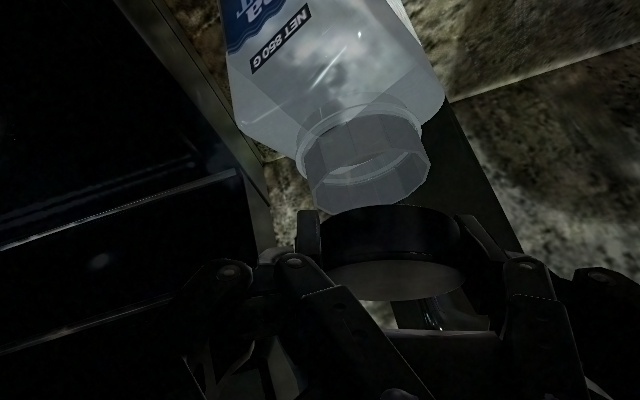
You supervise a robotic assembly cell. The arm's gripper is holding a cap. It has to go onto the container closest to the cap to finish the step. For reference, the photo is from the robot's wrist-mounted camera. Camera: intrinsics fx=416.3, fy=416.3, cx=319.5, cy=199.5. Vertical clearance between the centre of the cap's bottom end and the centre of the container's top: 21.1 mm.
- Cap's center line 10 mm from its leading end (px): (387, 260)
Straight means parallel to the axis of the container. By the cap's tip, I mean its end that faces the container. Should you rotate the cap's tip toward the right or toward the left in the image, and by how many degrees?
Toward the left, 14°
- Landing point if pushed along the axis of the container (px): (370, 189)
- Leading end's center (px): (385, 235)
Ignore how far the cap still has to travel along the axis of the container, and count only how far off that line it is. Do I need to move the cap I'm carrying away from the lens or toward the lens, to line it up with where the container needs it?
I need to move it toward the lens.
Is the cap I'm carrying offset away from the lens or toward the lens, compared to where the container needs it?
It's offset away from the lens.
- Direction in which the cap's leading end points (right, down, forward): [0.02, -0.89, 0.46]
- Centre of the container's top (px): (371, 185)
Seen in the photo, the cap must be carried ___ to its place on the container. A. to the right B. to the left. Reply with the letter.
A
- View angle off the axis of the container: 62°
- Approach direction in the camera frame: [-0.22, -0.85, 0.47]
